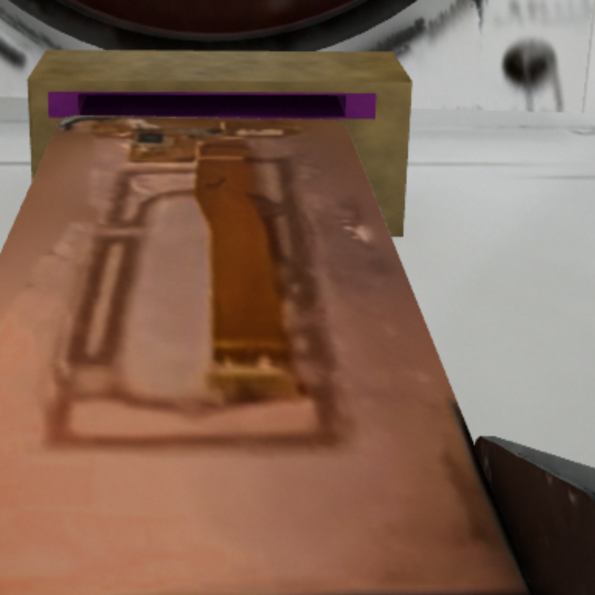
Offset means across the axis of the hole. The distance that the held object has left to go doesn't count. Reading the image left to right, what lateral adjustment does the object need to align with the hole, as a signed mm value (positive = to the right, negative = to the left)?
+2 mm
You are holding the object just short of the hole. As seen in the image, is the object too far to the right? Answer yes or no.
No
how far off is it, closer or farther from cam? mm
closer, 4 mm
